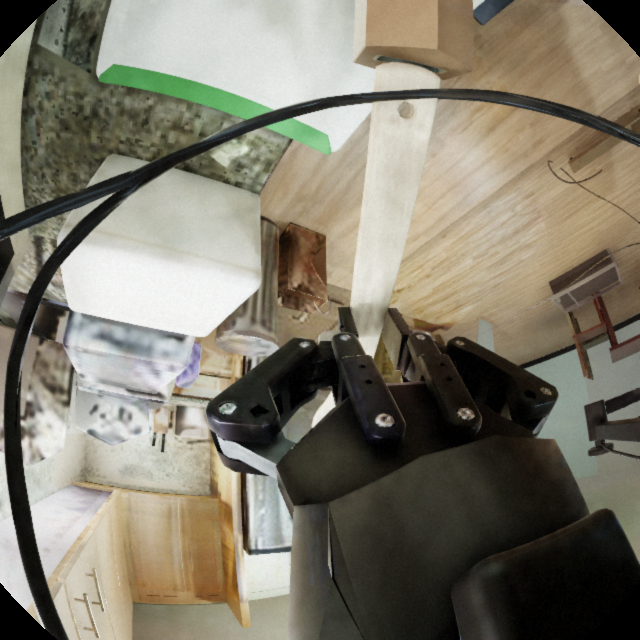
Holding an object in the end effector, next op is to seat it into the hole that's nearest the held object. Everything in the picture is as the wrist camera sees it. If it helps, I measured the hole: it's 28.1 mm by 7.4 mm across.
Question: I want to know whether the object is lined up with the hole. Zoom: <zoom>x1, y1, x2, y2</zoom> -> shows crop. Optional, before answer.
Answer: <zoom>260, 0, 560, 300</zoom>
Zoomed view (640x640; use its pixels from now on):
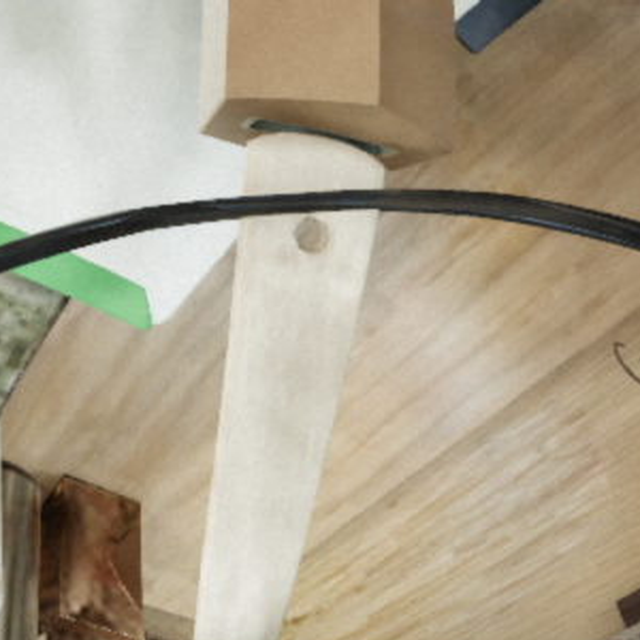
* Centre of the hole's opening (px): (321, 136)
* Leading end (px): (321, 137)
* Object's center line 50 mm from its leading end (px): (290, 369)
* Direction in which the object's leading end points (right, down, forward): [0.05, -0.74, -0.67]
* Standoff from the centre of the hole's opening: 2 mm
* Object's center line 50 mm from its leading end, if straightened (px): (301, 375)
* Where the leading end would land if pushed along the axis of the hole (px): (321, 128)
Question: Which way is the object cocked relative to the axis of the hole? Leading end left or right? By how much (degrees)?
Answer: Right, 3°
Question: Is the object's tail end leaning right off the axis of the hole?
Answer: No
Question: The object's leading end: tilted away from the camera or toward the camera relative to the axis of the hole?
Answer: Toward
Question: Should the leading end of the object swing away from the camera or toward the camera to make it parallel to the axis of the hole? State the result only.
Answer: Away
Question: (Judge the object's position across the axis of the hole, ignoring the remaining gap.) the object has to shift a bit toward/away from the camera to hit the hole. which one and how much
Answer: away, 6 mm
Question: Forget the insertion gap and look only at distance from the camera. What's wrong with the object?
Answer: Too close to the camera.
